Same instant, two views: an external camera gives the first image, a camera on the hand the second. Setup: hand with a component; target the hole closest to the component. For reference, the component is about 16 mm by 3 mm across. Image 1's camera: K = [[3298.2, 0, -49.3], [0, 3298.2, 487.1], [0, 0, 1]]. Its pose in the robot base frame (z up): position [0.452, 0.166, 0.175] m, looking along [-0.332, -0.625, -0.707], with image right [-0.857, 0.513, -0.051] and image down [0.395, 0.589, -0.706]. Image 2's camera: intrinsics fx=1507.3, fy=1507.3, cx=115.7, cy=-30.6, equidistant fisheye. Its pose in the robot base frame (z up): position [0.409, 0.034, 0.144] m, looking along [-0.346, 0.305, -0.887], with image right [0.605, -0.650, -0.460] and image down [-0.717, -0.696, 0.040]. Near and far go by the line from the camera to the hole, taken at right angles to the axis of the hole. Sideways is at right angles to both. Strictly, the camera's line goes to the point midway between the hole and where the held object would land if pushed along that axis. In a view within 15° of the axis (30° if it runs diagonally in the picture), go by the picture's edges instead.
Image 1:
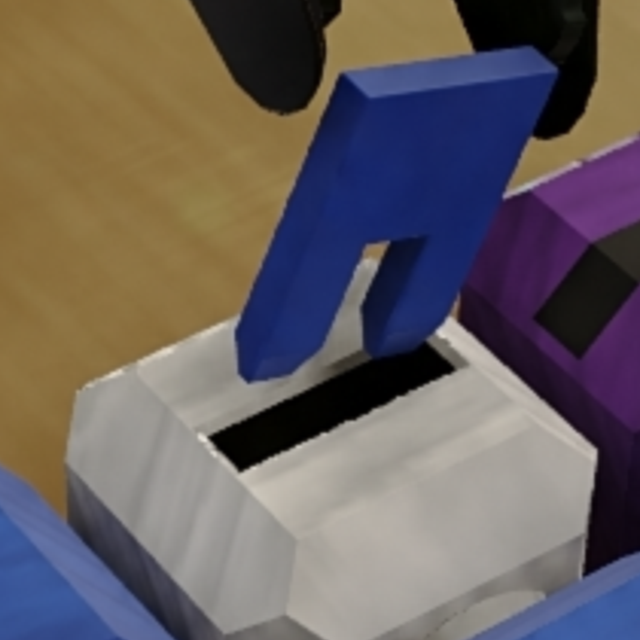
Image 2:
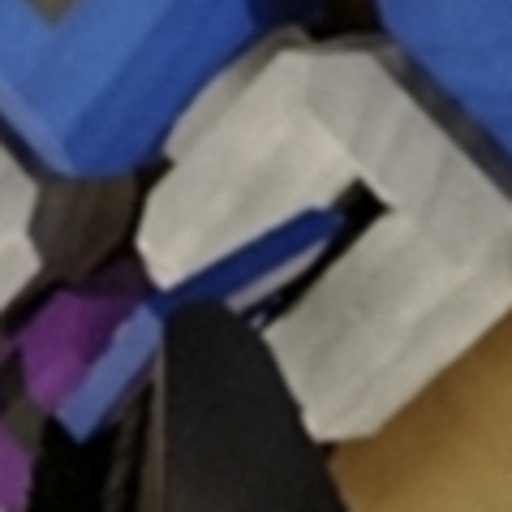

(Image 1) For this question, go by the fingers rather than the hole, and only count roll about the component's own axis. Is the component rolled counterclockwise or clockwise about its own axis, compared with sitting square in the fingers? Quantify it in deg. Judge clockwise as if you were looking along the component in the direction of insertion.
counterclockwise, 0.9 degrees
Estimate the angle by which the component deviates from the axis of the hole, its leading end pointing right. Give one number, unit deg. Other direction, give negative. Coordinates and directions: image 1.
-17.6
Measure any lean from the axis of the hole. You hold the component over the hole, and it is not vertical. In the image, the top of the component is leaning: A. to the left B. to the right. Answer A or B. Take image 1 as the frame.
B
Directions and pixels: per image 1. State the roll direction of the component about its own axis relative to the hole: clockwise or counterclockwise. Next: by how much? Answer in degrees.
counterclockwise, 2.0 degrees
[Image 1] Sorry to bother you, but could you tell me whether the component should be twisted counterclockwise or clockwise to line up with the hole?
Clockwise
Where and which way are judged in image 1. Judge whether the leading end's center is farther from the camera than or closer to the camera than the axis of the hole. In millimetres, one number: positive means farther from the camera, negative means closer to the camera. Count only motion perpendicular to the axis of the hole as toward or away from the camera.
-0.4
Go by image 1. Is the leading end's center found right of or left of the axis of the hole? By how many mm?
left, 0.5 mm
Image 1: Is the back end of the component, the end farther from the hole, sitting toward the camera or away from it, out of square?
Away from it
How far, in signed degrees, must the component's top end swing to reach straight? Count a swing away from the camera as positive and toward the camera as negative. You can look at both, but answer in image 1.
-8.7°
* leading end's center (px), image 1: (325, 363)
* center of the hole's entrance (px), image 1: (333, 397)
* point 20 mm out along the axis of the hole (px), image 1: (343, 153)
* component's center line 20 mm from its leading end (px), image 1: (438, 101)
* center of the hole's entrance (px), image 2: (304, 260)
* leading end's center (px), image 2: (296, 263)
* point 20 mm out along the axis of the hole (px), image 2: (206, 320)
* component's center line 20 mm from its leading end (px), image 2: (130, 364)
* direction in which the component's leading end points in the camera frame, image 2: [0.68, -0.23, 0.70]
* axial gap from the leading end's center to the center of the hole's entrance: 3.2 mm
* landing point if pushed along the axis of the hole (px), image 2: (310, 255)
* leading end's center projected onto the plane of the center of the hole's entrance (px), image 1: (324, 400)
